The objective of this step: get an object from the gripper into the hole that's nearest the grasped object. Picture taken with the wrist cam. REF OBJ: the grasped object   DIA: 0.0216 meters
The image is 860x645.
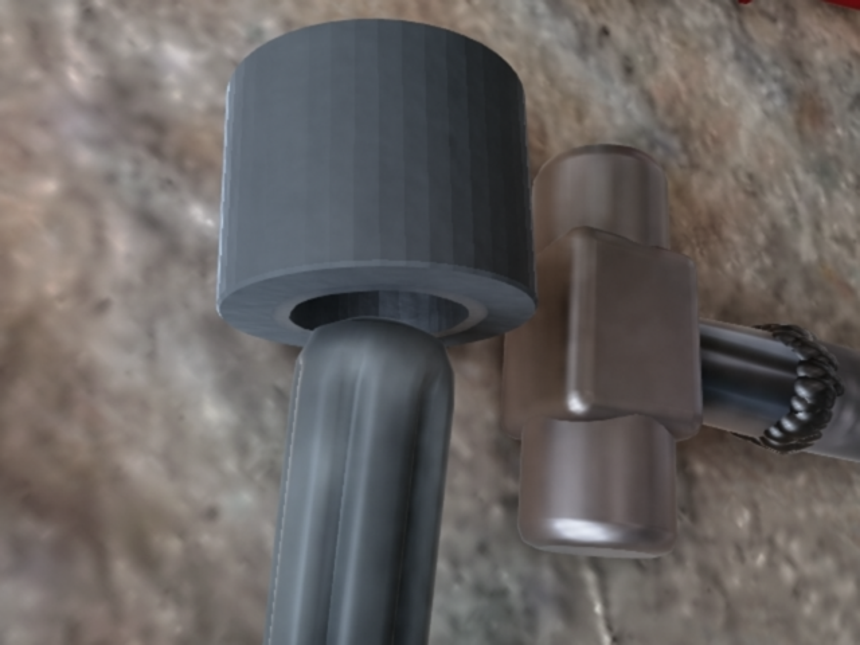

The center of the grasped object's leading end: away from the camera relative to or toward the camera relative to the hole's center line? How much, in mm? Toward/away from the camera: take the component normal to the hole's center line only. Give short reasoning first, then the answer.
Leading end at (380, 327), hole at (379, 317)
Gap along the axis ≈ 2.7 mm
Pushed straight in, it lands at (380, 308)
Its miss has a component of 9.1 px toward the camera
Scale that way ≈ 1.94 px/mm
Offset = 9.1 / 1.94 = 4.7 mm
Answer: 4.7 mm toward
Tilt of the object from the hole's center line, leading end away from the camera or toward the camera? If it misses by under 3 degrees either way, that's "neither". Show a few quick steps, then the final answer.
If it were straight, the object would be seen about 75° from end-on
It's seen about 75° from end-on
Its back end leans 75 - 75 = 0°
Answer: neither
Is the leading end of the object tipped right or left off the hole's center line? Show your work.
Leading end at (380, 327)
30 mm back along its center line: (355, 557)
If it were straight, that would be at (382, 558)
The difference has a component of 27.1 px left
At about 8.03 px/mm, that's 27.1 / 8.03 = 3.4 mm
Its back end leans asin(3.4 / 30) = 7° that way, so its leading end points right
Answer: right
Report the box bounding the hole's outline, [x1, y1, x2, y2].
[288, 290, 468, 338]
